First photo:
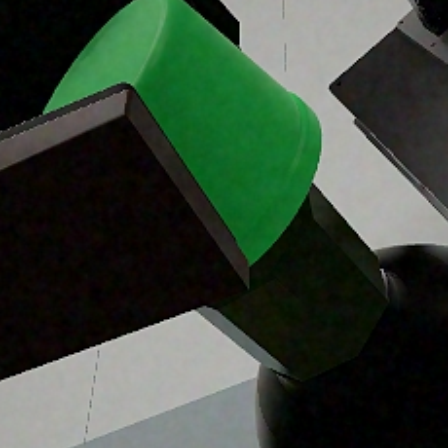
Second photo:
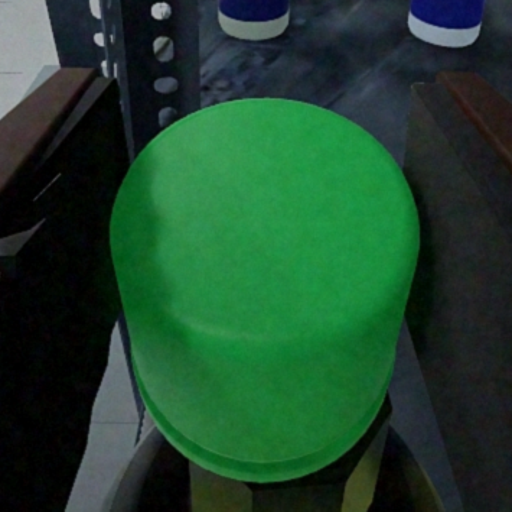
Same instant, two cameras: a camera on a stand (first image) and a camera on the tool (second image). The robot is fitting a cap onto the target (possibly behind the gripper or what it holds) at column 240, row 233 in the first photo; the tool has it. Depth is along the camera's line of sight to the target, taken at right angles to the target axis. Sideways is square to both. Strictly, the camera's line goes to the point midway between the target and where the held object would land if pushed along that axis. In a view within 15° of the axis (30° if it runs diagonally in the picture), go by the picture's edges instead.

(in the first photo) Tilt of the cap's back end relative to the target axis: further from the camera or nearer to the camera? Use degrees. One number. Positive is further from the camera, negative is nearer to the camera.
5.1
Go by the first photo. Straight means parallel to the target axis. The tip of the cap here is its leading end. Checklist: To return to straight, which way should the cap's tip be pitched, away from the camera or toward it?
The tip should be pitched 5.1° away from the camera.
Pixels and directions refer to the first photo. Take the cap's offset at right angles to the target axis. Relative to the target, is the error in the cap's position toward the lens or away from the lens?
Away from the lens
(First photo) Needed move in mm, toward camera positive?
1 mm
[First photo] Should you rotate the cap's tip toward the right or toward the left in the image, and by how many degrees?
Toward the left, 7.4°
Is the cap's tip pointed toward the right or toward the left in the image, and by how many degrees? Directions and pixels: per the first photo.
Toward the right, 7.4°
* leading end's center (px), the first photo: x=239, y=195
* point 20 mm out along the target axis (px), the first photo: x=146, y=141
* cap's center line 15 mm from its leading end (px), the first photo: x=156, y=131
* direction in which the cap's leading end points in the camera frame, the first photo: [0.69, 0.46, 0.56]
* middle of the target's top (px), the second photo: x=285, y=373
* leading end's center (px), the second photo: x=263, y=330
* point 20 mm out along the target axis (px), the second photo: x=293, y=254
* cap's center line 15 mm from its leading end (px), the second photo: x=264, y=258
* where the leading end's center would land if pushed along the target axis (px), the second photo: x=262, y=351
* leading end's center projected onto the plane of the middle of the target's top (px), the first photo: x=255, y=212
